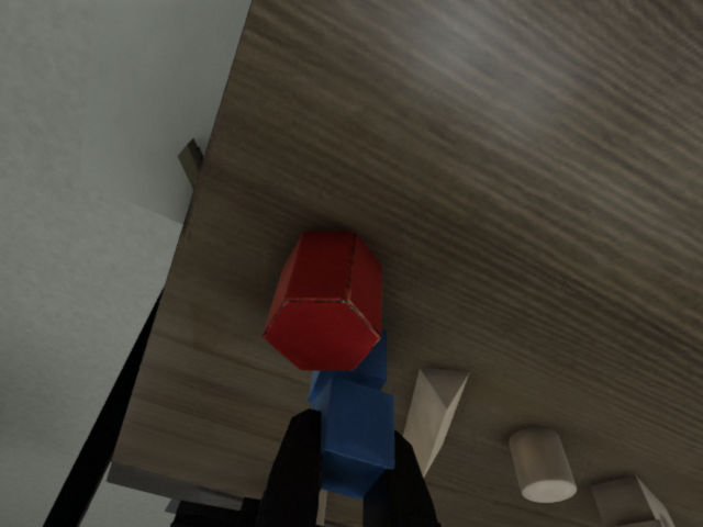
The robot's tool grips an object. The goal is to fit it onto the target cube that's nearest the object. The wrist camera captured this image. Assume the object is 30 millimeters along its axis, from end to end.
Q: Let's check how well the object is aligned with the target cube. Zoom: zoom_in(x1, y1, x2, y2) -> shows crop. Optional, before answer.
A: zoom_in(240, 327, 440, 527)
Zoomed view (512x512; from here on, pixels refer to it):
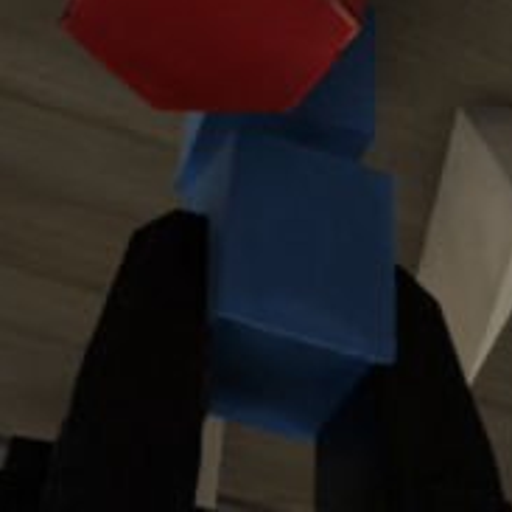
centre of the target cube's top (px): (271, 164)
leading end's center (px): (280, 193)
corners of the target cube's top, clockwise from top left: (211, 94), (377, 134), (323, 225), (172, 191)
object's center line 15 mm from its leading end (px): (273, 282)
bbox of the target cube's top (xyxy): [172, 94, 377, 225]
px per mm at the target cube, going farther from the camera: 3.3
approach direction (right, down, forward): [0.07, -0.62, 0.78]
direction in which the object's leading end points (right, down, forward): [0.07, -0.62, 0.78]
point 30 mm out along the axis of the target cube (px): (256, 333)
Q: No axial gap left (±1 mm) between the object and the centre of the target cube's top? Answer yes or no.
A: no
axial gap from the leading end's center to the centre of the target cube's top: 11.4 mm
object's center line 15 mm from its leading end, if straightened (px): (273, 282)
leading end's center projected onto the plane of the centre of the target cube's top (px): (285, 134)
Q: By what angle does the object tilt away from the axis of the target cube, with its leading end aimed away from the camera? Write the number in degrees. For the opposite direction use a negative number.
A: 0
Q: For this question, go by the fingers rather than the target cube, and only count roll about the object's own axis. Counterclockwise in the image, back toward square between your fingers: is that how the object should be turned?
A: Yes
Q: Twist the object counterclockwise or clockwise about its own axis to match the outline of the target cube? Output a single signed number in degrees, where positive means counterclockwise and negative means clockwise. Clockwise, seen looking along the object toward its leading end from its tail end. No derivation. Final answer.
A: 8
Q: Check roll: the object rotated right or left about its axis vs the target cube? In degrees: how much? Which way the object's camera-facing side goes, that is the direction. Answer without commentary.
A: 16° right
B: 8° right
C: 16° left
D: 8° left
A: B
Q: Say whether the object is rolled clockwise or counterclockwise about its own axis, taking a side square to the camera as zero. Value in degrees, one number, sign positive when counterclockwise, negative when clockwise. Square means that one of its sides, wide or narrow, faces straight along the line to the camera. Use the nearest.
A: -22
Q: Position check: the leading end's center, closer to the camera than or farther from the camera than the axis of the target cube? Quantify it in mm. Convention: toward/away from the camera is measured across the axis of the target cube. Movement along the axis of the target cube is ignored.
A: 9.0 mm closer
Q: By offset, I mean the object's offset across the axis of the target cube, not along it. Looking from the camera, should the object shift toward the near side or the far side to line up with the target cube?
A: Far side
